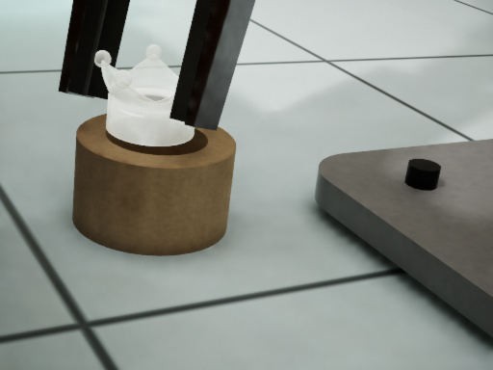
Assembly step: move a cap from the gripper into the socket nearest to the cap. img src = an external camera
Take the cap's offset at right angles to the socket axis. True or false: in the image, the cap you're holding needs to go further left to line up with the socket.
False
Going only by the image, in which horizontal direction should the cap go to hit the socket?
Rightward
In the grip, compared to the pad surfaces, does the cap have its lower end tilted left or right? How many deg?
2° left
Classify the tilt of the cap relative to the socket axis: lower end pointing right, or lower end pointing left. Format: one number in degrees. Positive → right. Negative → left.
0
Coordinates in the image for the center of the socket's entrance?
(157, 136)
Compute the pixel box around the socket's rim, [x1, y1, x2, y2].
[105, 119, 207, 155]
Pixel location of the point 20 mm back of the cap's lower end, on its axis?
(153, 87)
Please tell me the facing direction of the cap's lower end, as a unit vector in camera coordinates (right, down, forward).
[-0.12, 0.91, 0.39]
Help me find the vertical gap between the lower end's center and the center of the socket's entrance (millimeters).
2.9
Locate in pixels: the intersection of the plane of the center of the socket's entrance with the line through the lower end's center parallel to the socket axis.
(149, 136)
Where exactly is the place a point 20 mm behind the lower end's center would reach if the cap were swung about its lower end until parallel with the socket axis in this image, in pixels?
(153, 86)
